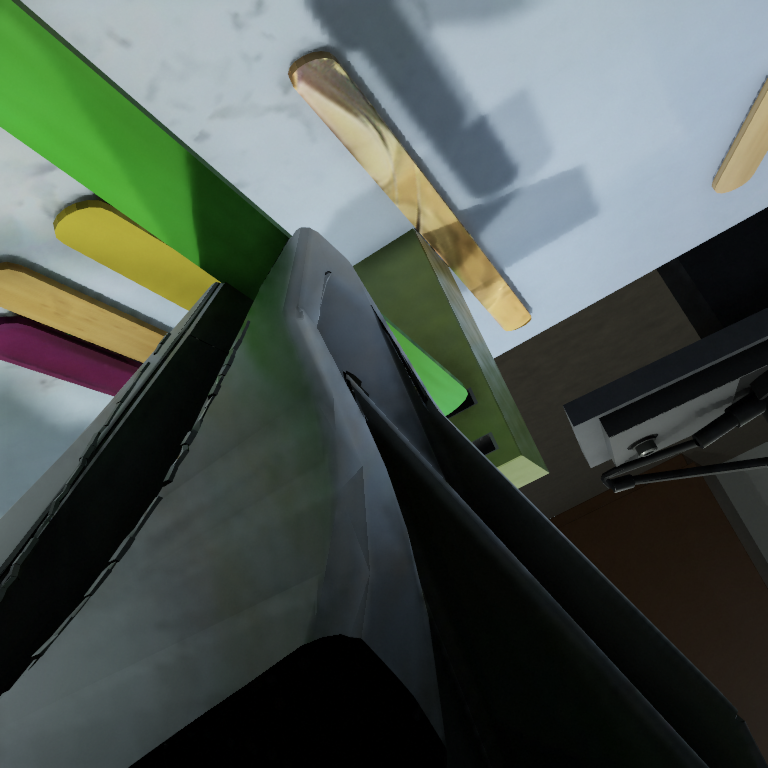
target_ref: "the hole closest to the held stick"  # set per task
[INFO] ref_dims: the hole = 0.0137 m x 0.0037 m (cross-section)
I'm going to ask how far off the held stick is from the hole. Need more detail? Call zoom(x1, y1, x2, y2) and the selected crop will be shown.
zoom(380, 350, 540, 510)
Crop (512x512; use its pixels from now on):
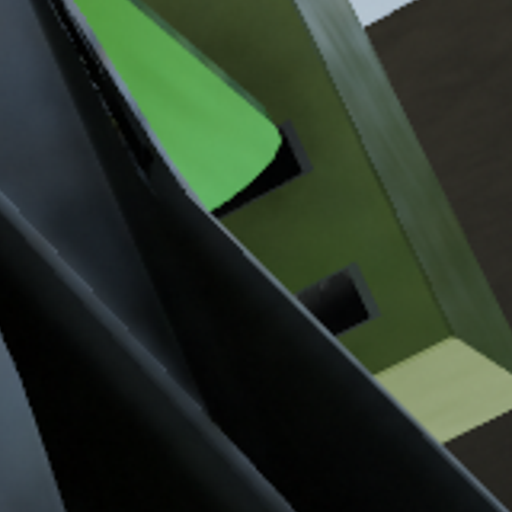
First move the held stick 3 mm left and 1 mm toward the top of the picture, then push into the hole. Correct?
No. Tilt the held stick's back end 4° toward the bottom of the picture, pivoting on its leading end. Twist it 7° clockwise, as seen from its back end. Then make that move, and slide it straight in.
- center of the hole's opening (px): (204, 196)
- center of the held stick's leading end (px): (221, 189)
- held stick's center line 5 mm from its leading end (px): (192, 167)
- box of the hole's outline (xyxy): [110, 126, 303, 266]
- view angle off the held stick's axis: 28°
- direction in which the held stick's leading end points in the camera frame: [0.44, 0.32, 0.84]
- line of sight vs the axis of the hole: 25°
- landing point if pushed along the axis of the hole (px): (244, 204)
